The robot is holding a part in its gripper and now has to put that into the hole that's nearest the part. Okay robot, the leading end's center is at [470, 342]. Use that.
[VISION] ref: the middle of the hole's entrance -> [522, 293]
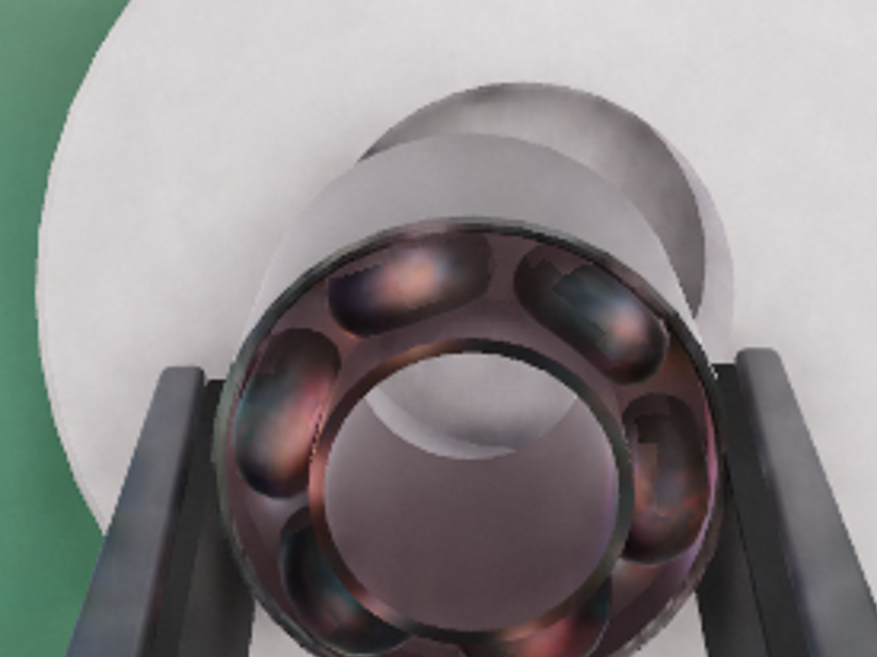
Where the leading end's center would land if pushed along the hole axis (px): [470, 330]
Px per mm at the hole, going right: 9.2
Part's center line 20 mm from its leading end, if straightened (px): [470, 386]

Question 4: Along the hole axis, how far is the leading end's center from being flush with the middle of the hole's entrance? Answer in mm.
Unclear from nearly end-on: about 0 to 20 mm. A look from the side would help.

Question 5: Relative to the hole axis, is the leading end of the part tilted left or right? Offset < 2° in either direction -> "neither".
neither
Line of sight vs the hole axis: 10°
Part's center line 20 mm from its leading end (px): [470, 415]

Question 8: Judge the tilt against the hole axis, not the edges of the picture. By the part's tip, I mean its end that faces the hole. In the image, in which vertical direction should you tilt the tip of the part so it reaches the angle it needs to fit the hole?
Down

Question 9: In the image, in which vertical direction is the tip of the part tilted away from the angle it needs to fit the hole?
Up
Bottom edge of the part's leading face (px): [469, 543]

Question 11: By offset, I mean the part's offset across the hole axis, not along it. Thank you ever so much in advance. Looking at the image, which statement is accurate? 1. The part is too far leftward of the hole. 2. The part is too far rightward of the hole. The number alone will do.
1

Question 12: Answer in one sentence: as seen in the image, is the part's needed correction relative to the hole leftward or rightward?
Its needed correction is rightward.
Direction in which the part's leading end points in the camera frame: [0.02, -0.16, 0.99]
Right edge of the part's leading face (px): [685, 342]

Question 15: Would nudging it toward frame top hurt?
No

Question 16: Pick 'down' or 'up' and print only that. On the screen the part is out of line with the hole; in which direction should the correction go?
up
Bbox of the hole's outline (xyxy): [312, 83, 733, 501]
